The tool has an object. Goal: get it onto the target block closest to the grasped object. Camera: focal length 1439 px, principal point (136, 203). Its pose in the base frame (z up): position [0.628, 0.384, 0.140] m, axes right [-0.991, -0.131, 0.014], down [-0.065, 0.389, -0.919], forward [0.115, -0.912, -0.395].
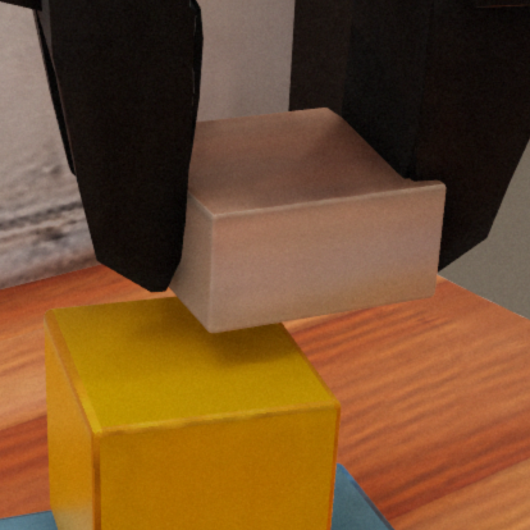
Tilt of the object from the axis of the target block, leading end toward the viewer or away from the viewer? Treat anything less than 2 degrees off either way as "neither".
neither
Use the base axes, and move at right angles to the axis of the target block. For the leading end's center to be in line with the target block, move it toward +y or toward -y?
+y
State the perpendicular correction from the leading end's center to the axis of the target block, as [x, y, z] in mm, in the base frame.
[9.1, 15.3, 0.0]
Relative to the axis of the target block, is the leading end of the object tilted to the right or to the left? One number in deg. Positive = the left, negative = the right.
0
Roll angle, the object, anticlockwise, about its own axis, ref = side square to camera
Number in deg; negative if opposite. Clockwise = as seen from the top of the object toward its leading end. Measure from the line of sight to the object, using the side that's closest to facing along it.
26
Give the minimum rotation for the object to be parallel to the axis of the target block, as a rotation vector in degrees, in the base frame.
[-1, 0, 0]
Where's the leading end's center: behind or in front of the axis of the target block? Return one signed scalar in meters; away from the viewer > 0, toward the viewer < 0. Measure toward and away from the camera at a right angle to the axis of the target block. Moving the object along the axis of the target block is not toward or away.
0.0148
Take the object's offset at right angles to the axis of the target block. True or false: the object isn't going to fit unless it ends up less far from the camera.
True
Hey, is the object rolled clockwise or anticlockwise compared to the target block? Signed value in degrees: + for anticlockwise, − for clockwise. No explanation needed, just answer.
7
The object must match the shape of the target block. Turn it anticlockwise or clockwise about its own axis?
Clockwise
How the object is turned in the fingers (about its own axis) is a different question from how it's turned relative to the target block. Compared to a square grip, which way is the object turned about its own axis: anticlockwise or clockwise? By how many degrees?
Anticlockwise, 9 degrees
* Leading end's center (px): (270, 266)
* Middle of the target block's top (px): (184, 351)
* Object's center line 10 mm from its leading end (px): (274, 191)
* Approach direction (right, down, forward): [-0.01, 0.92, 0.39]
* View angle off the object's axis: 66 degrees
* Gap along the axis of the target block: 0.0045 m
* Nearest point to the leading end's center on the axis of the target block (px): (185, 317)
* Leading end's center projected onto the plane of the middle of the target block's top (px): (268, 298)
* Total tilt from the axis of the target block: 1 degree
